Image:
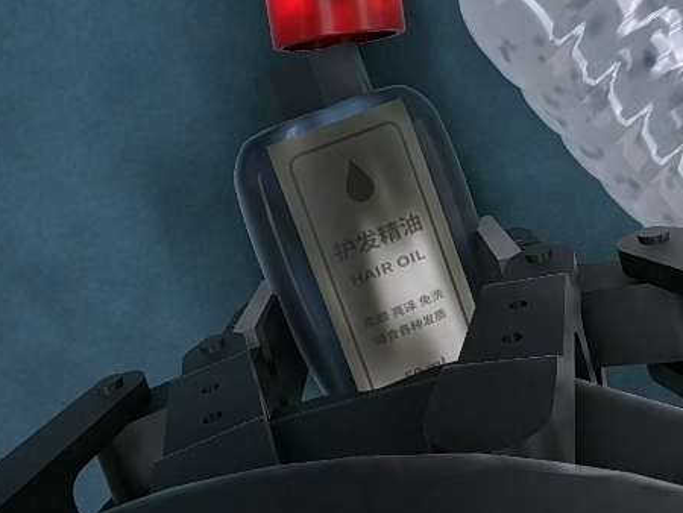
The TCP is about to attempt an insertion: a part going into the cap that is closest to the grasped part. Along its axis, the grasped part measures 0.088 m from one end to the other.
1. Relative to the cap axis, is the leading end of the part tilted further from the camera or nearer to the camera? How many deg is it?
Further, 1°
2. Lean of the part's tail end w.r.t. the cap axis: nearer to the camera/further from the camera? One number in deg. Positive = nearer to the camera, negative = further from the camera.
1
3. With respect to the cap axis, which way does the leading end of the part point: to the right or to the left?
Left
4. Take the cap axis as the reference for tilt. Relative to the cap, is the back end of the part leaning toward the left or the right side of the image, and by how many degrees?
Toward the right side, 11 degrees
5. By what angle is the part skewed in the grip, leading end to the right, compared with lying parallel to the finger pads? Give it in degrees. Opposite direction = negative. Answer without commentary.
-3
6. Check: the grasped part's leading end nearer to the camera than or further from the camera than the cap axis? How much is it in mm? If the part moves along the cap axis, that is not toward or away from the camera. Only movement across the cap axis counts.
Can't tell exactly from this view: somewhere between 7.0 mm nearer and 8.0 mm further. A closer look or another angle would help.
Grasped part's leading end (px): (304, 60)
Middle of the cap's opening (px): (339, 41)
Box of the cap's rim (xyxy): [283, 30, 397, 50]
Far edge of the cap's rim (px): (339, 46)
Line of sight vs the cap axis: 84°
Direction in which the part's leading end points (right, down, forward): [-0.34, -0.93, -0.11]
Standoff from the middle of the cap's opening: 3.2 mm
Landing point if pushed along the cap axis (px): (301, 46)
